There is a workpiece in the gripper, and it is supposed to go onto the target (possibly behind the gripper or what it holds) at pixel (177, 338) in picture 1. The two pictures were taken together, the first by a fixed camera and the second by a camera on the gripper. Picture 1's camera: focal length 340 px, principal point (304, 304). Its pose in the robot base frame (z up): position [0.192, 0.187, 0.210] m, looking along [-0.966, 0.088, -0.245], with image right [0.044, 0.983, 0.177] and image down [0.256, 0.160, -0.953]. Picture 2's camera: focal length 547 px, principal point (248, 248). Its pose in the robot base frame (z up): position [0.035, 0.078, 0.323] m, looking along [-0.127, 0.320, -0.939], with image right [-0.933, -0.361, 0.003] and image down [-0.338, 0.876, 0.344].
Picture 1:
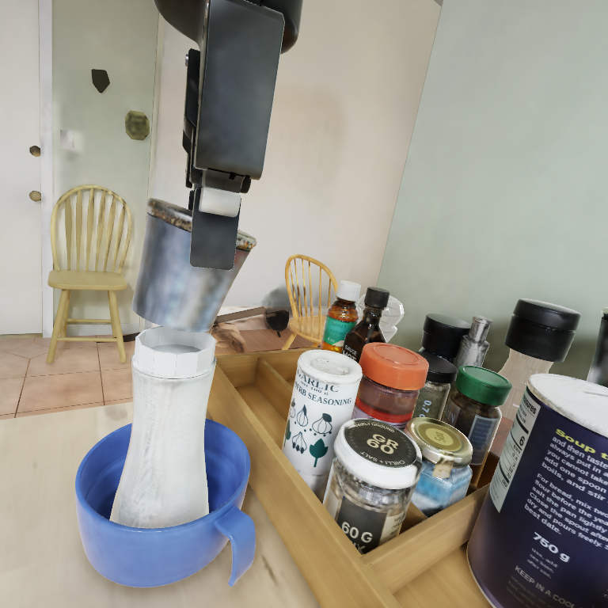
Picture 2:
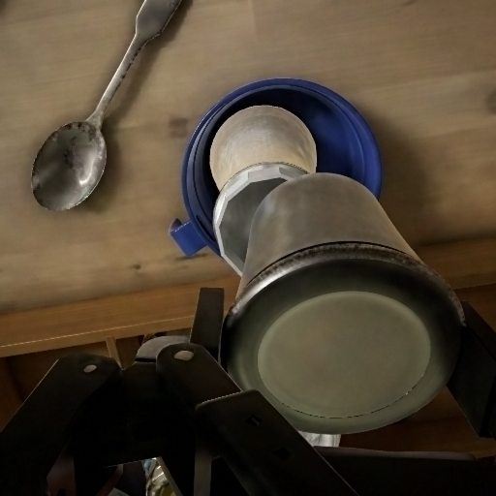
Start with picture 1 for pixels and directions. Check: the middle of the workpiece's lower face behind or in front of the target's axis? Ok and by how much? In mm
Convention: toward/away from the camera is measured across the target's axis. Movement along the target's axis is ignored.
14.7 mm behind
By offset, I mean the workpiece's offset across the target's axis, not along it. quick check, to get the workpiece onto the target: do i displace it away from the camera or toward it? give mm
toward the camera, 14.7 mm
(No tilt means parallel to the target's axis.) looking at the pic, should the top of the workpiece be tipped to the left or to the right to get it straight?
left
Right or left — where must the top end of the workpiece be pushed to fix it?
It must be pushed to the left.
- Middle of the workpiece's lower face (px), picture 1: (173, 315)
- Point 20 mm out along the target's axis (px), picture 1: (180, 306)
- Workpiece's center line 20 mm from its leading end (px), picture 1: (183, 285)
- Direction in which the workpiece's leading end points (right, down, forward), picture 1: [-0.37, 0.92, 0.15]
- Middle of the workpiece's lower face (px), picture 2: (317, 233)
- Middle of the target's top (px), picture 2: (274, 231)
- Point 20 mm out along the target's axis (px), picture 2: (276, 250)
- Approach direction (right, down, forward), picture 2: [0.00, -0.34, 0.94]
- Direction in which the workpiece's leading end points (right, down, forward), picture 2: [0.00, -0.54, 0.84]
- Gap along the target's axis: 8.9 mm
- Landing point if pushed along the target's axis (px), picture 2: (314, 226)
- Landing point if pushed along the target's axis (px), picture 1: (172, 329)
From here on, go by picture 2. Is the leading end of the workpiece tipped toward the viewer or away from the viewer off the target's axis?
Toward
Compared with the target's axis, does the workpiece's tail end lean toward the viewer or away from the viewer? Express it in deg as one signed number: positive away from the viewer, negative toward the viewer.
12
